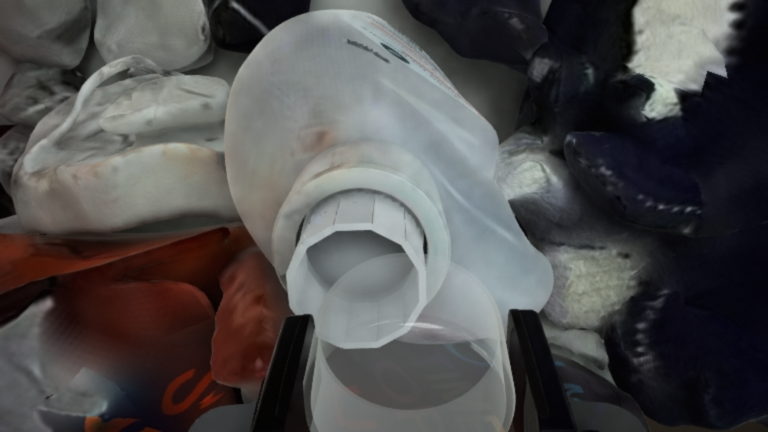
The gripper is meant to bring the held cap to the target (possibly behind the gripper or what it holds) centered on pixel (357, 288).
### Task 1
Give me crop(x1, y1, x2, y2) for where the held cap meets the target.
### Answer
crop(210, 72, 570, 432)
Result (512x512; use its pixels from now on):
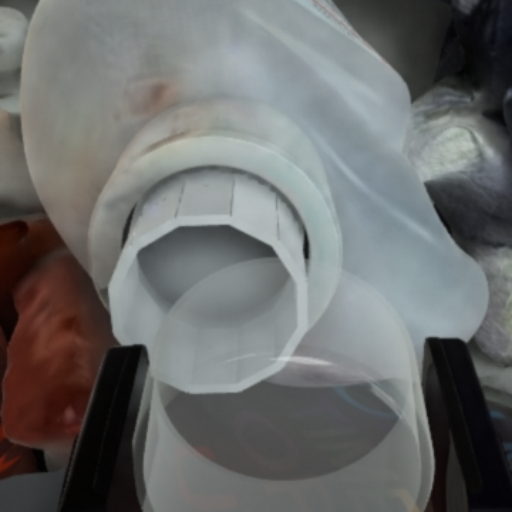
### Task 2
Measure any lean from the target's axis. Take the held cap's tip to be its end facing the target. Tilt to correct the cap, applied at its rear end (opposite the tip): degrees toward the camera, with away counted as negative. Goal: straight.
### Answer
2.3°
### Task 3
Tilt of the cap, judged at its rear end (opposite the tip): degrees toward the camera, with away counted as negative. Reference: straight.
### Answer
-2.3°
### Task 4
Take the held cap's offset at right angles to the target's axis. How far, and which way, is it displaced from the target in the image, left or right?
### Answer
14 mm right
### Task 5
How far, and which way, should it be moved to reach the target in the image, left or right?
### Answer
14 mm left
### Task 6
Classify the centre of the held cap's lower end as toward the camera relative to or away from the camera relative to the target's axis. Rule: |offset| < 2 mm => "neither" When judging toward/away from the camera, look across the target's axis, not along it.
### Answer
neither
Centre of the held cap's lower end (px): [282, 377]
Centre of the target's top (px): [209, 308]
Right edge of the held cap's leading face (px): [417, 384]
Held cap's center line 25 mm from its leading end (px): [283, 476]
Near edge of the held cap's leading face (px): [289, 256]
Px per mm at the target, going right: 5.1
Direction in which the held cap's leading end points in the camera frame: [0.04, -0.38, 0.93]
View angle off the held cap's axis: 34.1 degrees
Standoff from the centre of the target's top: 22 mm
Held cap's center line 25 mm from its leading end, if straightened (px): [287, 471]
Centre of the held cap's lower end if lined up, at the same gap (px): [201, 368]
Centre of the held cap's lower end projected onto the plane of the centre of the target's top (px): [279, 316]
